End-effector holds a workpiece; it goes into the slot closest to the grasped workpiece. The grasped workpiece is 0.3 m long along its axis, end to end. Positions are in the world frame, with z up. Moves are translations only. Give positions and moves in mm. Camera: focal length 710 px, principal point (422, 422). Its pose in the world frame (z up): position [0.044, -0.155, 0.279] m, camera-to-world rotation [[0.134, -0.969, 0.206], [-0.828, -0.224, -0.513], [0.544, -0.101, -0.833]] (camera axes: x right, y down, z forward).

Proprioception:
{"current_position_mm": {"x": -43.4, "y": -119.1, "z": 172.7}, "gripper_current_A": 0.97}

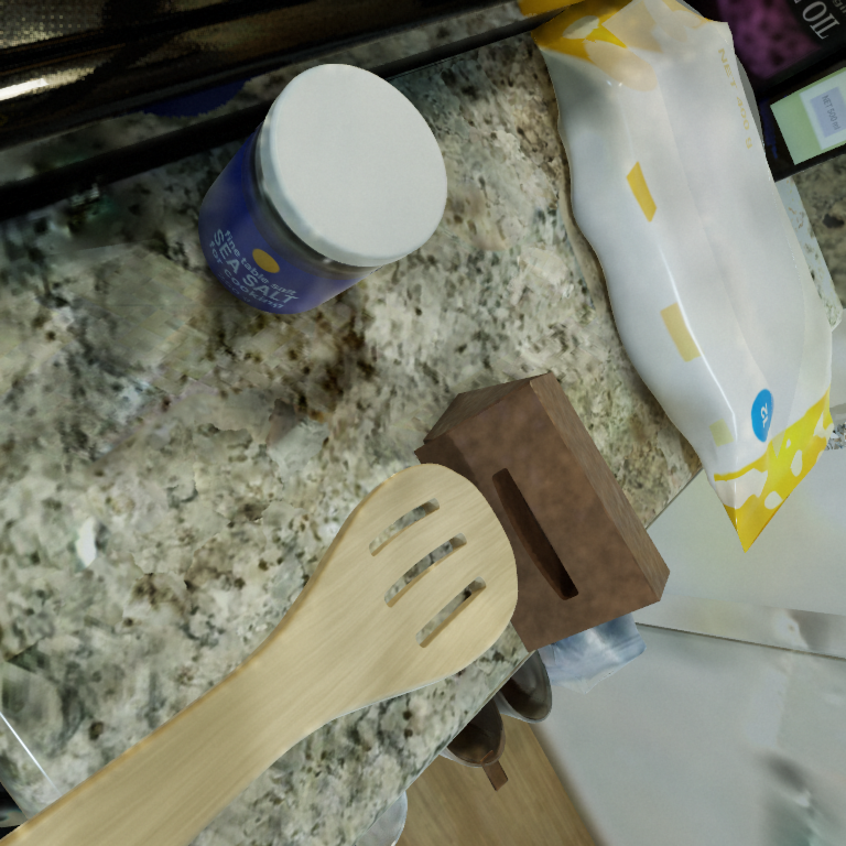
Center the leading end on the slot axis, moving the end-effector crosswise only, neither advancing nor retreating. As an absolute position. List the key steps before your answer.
Now at {"x": -43.4, "y": -119.1, "z": 172.7}
Move by {"x": -14.5, "y": -8.1, "z": 0.8}
x: -43.4 - 14.5 = -57.9
y: -119.1 - 8.1 = -127.2
z: 172.7 + 0.8 = 173.5
Answer: {"x": -57.9, "y": -127.2, "z": 173.5}
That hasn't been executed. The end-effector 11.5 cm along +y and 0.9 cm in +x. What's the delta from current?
{"x": 9.0, "y": 115.0, "z": 0.0}
